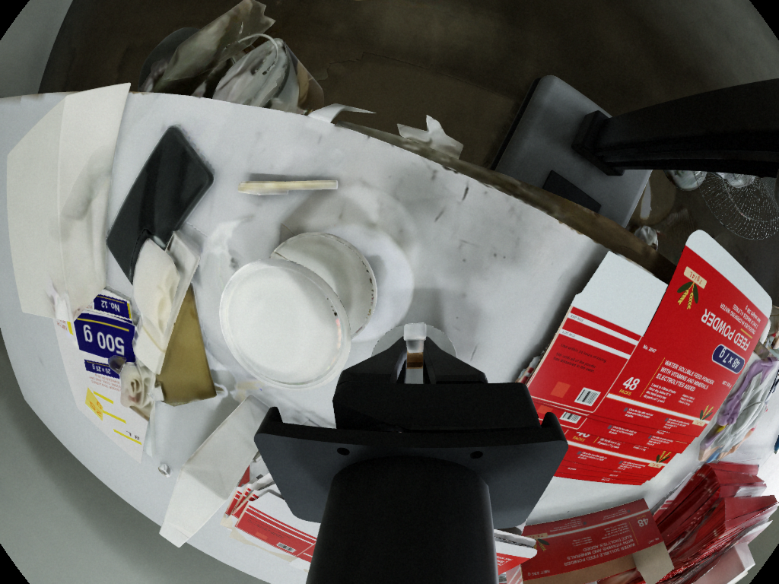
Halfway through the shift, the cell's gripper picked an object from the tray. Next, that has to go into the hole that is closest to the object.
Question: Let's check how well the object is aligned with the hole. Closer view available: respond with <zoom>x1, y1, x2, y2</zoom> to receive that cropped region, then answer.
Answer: <zoom>360, 300, 460, 400</zoom>
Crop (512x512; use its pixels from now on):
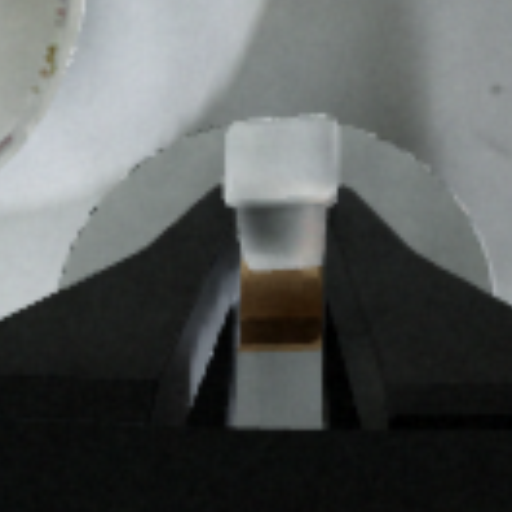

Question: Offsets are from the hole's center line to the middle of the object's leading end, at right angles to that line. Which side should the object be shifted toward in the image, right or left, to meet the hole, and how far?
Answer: Left, 2 mm

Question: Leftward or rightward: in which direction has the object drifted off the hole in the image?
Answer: Rightward

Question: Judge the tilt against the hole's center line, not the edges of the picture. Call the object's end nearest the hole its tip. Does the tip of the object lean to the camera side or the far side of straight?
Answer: It leans to the far side, by 9°.

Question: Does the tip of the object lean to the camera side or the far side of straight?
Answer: It leans to the far side, by 9°.
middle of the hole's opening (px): [274, 305]
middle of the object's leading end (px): [284, 236]
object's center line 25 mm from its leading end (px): [277, 162]
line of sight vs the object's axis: 18°
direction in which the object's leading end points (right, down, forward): [0.11, 0.47, 0.88]
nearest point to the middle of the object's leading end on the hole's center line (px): [265, 241]
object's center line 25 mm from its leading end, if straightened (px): [273, 129]
